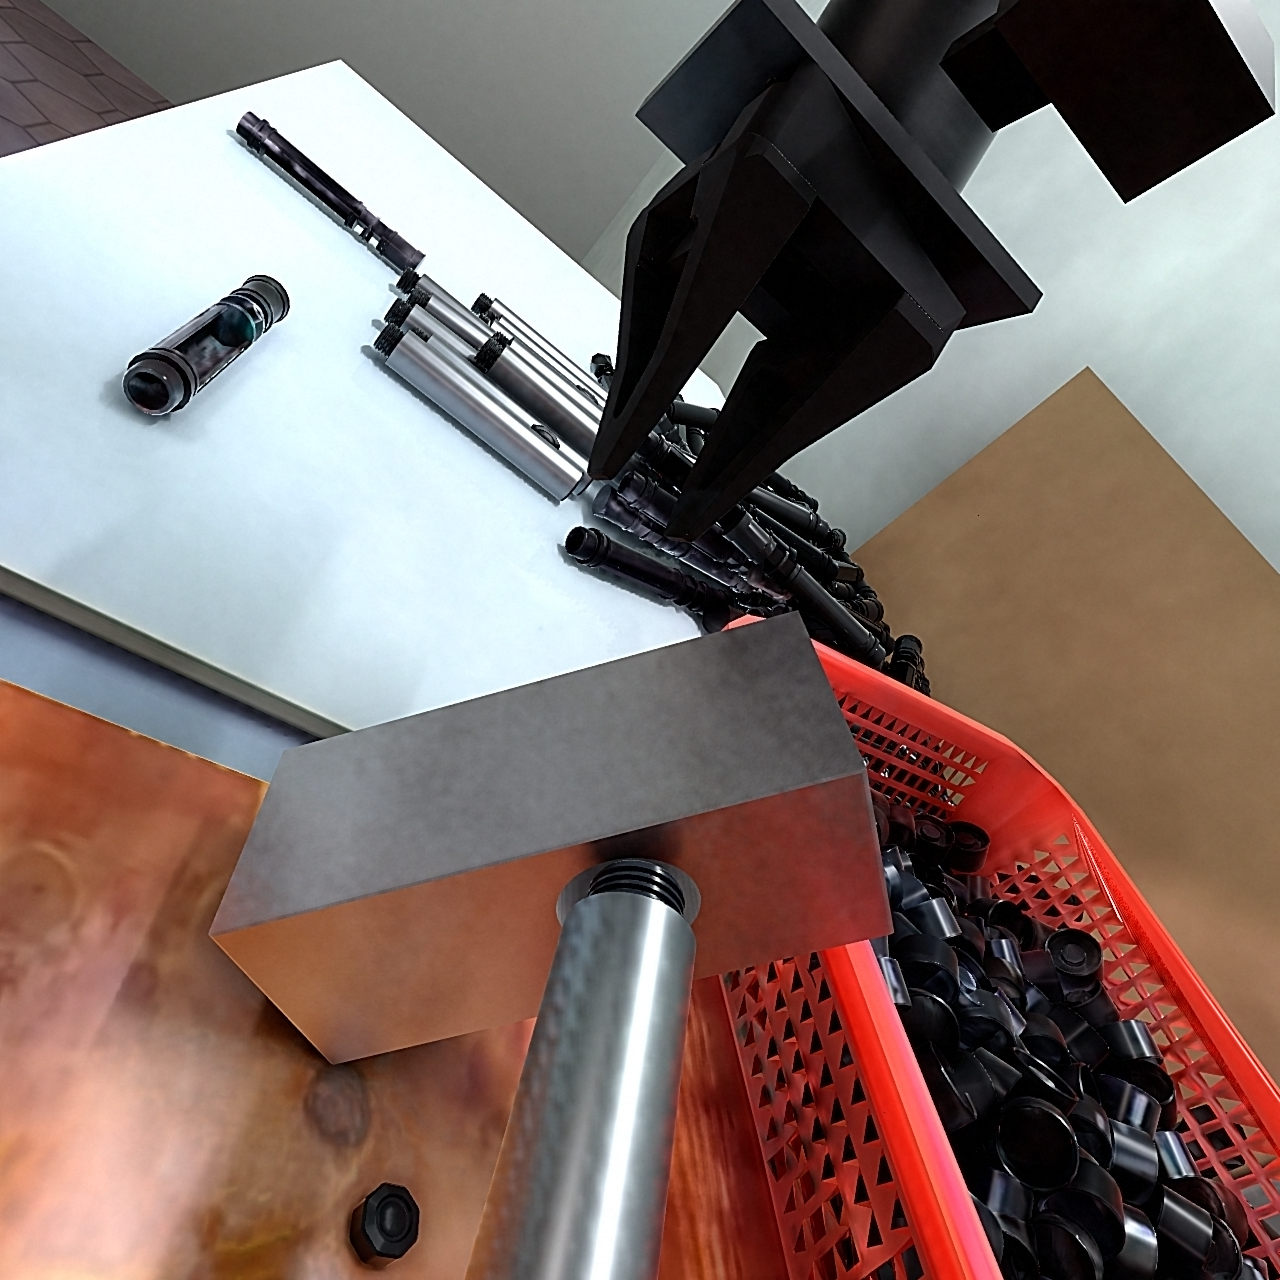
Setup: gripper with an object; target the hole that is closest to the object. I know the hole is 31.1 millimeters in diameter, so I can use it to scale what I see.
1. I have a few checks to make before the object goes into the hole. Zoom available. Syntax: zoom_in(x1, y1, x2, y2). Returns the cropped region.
zoom_in(360, 650, 990, 1280)
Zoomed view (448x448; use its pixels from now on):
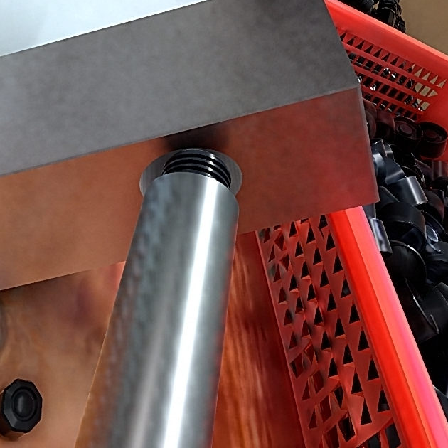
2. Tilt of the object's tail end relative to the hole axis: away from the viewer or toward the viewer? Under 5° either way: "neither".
neither
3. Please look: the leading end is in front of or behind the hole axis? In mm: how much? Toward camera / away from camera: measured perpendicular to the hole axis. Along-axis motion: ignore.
11.4 mm in front
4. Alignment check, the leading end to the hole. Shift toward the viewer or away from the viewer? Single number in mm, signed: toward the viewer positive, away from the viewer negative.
-11.4
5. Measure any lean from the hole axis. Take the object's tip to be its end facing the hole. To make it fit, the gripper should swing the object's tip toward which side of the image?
Left
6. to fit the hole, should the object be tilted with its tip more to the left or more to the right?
left
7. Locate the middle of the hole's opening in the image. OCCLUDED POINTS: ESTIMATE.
(191, 182)
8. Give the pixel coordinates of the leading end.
(198, 170)
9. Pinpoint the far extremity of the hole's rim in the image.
(194, 214)
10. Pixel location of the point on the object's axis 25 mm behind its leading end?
(182, 249)
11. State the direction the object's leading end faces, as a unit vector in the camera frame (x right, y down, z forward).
[0.15, -0.55, 0.82]
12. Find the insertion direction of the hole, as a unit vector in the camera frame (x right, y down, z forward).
[-0.07, -0.56, 0.82]
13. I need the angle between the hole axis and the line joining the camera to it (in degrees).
52
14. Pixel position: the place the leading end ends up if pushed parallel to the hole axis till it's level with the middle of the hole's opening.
(196, 156)
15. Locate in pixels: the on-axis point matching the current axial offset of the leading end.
(192, 196)
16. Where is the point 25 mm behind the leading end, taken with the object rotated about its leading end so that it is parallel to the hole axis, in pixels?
(205, 250)
